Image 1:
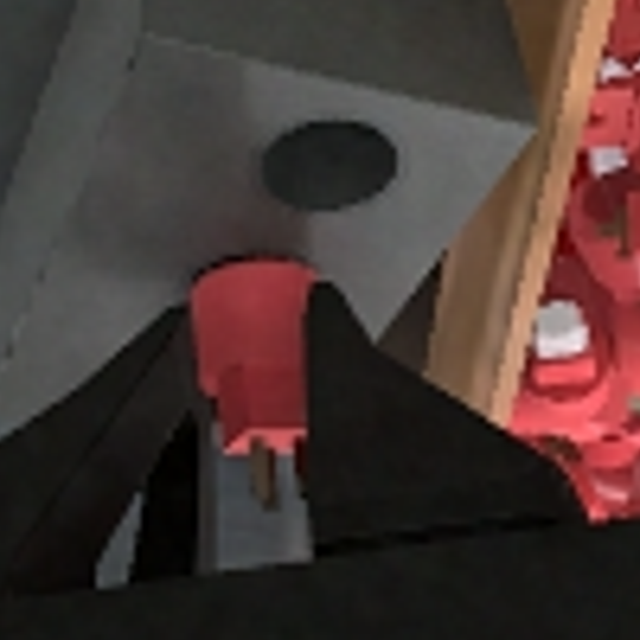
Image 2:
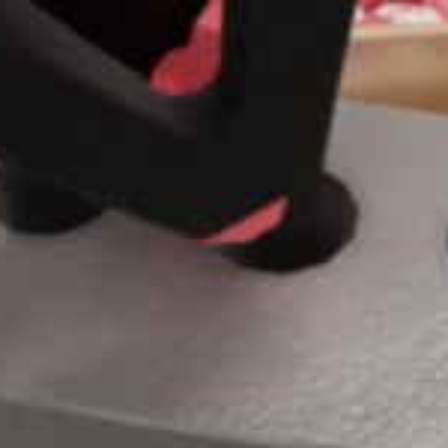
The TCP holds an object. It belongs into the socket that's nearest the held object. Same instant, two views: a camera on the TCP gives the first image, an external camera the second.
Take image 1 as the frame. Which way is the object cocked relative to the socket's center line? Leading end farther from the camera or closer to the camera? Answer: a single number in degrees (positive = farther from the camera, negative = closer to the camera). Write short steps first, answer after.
Leading end at (254, 282)
20 mm back along its center line: (270, 429)
If it were straight, that would be at (263, 413)
The difference has a component of 21.8 px farther from the camera
At about 4.12 px/mm, that's 21.8 / 4.12 = 5.3 mm
Its tail end leans asin(5.3 / 20) = 15° that way, so its leading end points closer to the camera
Answer: -15
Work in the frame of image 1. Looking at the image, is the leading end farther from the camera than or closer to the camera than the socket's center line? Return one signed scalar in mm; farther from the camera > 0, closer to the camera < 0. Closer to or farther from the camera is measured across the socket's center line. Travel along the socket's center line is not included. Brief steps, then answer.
Image 1: leading end at (254, 282), socket at (250, 292)
Image 2: leading end at (207, 193), socket at (280, 213)
Let g be the gap along the axis, d the offset away from image 1's camera, and s the offset to the right in image 1
s ≈ 0.6 mm
In image 1 it looks -1.4 mm out along the axis: 0.81 g + 0.58 d = -1.4
In image 2 it looks -8.0 mm across the axis (right is positive): 0.98 d - 0.18 s = -8.0
Solving: g = 4.0 mm, d = -8.1 mm
Answer: -8.1
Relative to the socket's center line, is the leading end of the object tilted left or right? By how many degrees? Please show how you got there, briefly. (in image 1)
Leading end at (254, 282)
20 mm back along its center line: (270, 429)
If it were straight, that would be at (263, 413)
The difference has a component of 6.2 px right
At about 7.98 px/mm, that's 6.2 / 7.98 = 0.8 mm
Its tail end leans asin(0.8 / 20) = 2° that way, so its leading end points left
Answer: left, 2°
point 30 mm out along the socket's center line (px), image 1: (264, 488)
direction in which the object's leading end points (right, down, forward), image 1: [-0.10, -0.88, 0.46]
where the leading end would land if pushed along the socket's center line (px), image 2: (209, 220)
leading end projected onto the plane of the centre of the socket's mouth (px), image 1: (252, 257)
